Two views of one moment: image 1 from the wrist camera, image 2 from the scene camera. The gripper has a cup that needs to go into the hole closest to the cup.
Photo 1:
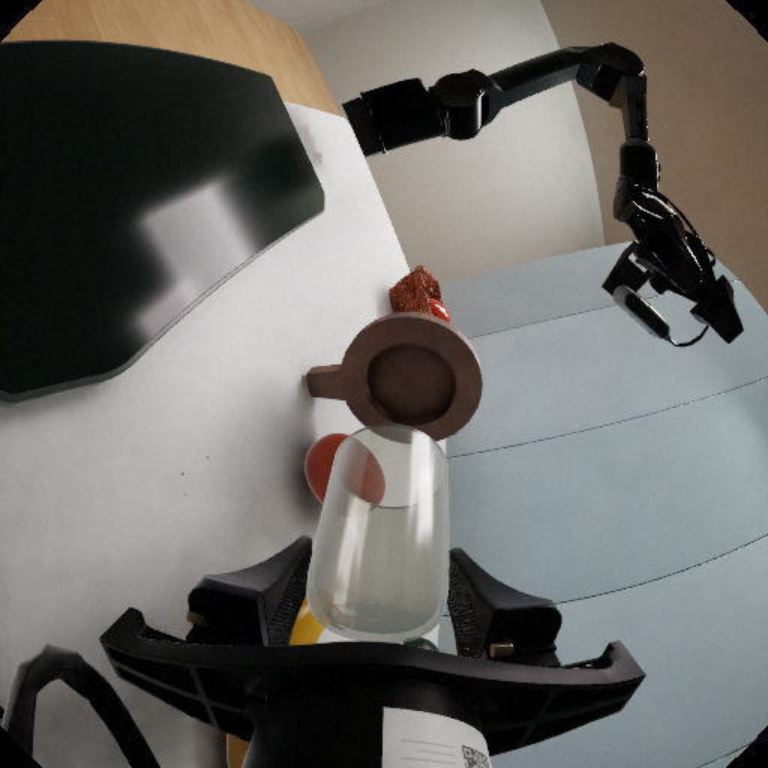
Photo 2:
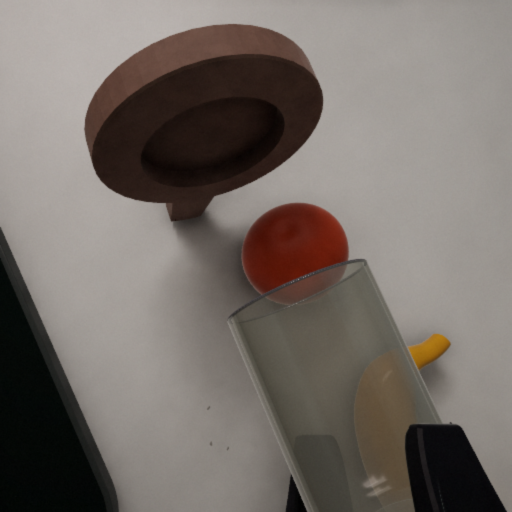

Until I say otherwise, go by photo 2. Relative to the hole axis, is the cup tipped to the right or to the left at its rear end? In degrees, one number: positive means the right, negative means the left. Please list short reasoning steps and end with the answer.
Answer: Leading end at (296, 292)
50 mm back along its center line: (345, 401)
If it were straight, that would be at (337, 401)
The difference has a component of 6.4 px to the right
At about 2.36 px/mm, that's 6.4 / 2.36 = 2.7 mm
Its rear end leans asin(2.7 / 50) = 3° that way, so its leading end points to the left
=> 3

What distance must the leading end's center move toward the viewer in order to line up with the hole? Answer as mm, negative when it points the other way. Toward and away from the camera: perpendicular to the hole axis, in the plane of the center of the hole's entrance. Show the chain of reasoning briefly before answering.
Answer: Photo 2: leading end at (296, 292), hole at (215, 149)
Photo 1: leading end at (390, 470), hole at (409, 387)
Let g be the gap along the axis, d the offset away from photo 2's camera, and s the offset to the right in photo 2
s ≈ 12.5 mm
In photo 2 it looks 70.4 mm out along the axis: 0.87 g + 0.49 d - 0.02 s = 70.4
In photo 1 it looks 2.4 mm across the axis (right is positive): -0.72 d + 0.7 s = 2.4
Solving: g = 76.2 mm, d = 8.8 mm
=> 8.8

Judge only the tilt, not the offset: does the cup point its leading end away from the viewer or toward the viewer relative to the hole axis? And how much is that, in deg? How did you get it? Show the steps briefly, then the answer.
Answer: Leading end at (296, 292)
50 mm back along its center line: (345, 401)
If it were straight, that would be at (337, 401)
The difference has a component of 3.2 px toward the viewer
At about 0.68 px/mm, that's 3.2 / 0.68 = 4.7 mm
Its rear end leans asin(4.7 / 50) = 5° that way, so its leading end points away from the viewer
=> away, 5°

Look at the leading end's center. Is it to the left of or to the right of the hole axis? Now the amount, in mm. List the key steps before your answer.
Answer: Leading end at (296, 292), hole at (215, 149)
Gap along the axis ≈ 76.1 mm
Pushed straight in, it lands at (242, 149)
Its miss has a component of 25.4 px to the right
Scale that way ≈ 2.04 px/mm
Offset = 25.4 / 2.04 = 12.5 mm
=> right, 12.5 mm
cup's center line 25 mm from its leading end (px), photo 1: (387, 500)
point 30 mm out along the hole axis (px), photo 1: (403, 408)
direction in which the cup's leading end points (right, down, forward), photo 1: [0.08, -0.47, 0.88]
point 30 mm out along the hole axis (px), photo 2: (235, 206)
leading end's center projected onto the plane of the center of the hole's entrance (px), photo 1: (407, 404)
